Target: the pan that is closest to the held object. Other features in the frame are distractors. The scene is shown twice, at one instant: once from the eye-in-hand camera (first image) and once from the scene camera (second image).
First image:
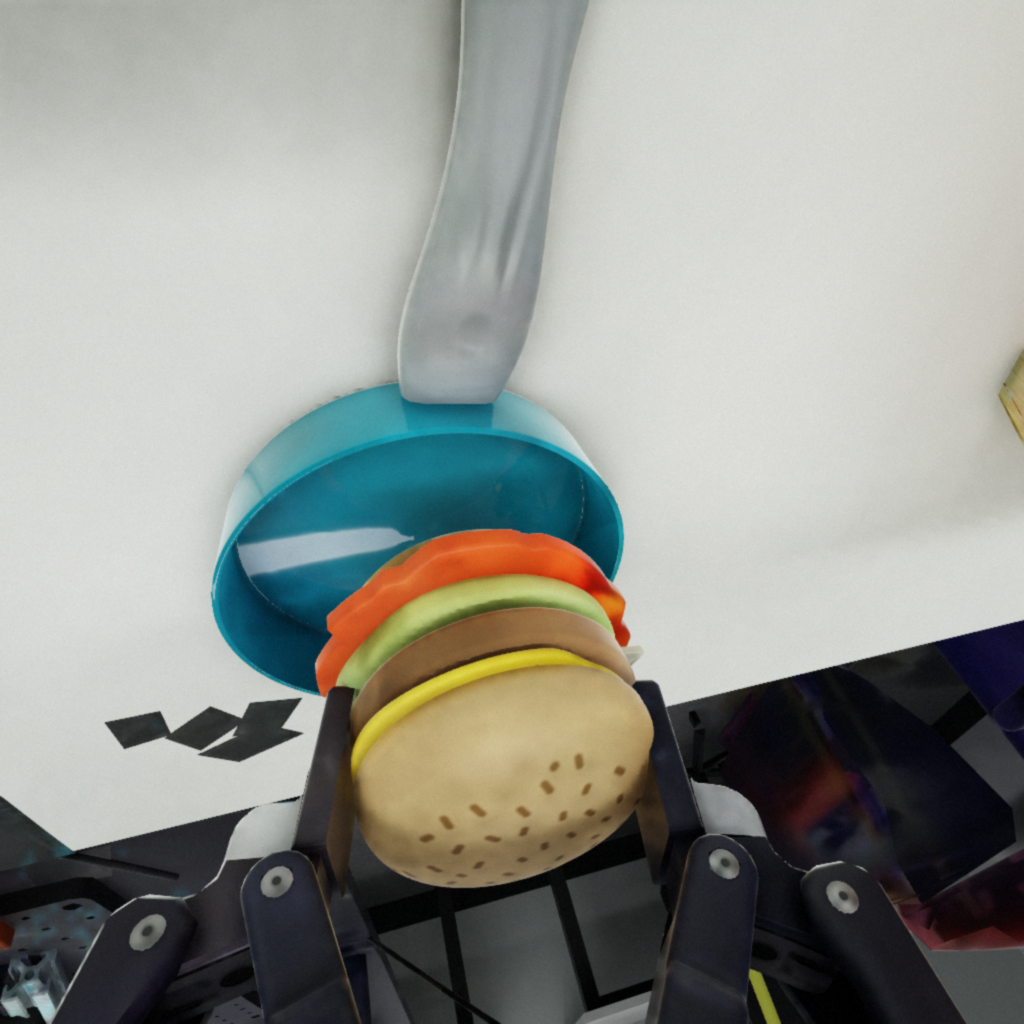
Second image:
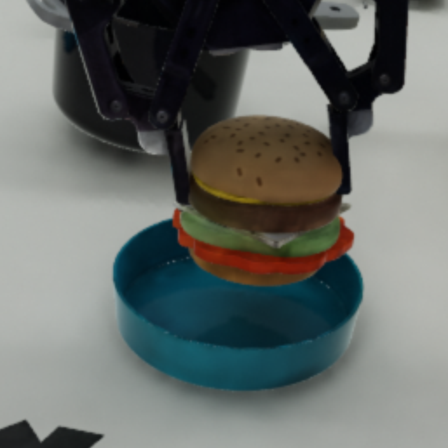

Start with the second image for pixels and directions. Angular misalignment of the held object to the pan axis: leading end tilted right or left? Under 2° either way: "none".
none
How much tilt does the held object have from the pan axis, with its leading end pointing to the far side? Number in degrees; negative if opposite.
-5.1
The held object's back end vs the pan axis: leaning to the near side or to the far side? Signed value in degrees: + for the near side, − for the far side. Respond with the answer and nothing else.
-5.1
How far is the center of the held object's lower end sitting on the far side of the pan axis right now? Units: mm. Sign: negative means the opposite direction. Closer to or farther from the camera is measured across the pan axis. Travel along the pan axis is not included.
2.3
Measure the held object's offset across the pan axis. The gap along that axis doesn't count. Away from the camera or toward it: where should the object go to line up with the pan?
Toward it
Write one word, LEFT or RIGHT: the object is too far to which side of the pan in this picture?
RIGHT
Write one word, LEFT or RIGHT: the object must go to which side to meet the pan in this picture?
LEFT
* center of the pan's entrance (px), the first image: [433, 591]
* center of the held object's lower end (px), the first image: [461, 607]
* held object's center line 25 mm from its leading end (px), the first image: [482, 683]
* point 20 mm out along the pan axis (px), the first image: [446, 651]
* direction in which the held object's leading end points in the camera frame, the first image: [-0.26, -0.63, 0.73]
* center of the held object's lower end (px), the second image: [255, 257]
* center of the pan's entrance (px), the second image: [240, 274]
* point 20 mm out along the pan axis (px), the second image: [244, 238]
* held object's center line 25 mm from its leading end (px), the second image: [261, 208]
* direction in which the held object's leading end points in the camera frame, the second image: [-0.15, 0.89, 0.43]
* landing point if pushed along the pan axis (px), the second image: [254, 273]
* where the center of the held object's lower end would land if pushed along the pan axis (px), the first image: [454, 583]
